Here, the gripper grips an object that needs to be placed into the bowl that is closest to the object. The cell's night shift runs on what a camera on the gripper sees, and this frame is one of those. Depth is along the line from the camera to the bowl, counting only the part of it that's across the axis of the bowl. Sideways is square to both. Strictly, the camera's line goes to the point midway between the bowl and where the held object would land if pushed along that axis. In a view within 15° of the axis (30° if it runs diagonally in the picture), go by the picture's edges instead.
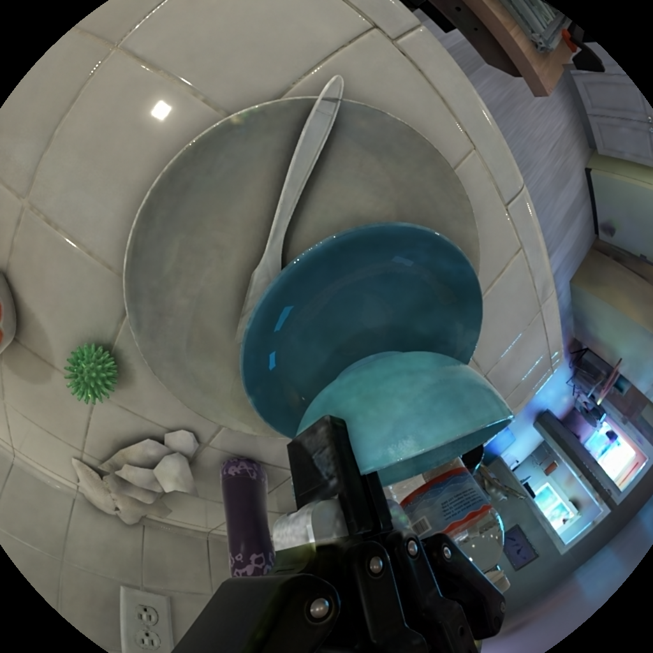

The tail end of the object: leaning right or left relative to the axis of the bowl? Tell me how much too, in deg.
11° left

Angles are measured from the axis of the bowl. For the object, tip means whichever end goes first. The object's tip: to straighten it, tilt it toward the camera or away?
Away, by 14°.

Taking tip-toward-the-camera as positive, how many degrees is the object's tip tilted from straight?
14 degrees

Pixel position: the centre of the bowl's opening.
[380, 361]

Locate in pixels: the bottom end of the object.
[373, 375]

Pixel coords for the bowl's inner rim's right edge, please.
[479, 289]

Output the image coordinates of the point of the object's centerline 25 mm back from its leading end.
[389, 419]

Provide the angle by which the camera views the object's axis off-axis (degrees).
63

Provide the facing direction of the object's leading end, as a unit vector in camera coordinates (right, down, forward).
[-0.22, -0.73, 0.65]

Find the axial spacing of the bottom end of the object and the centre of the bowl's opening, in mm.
7.1

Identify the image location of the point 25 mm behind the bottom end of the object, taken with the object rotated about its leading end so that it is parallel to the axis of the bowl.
[395, 409]

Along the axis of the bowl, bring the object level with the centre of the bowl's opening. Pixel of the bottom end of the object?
[368, 367]
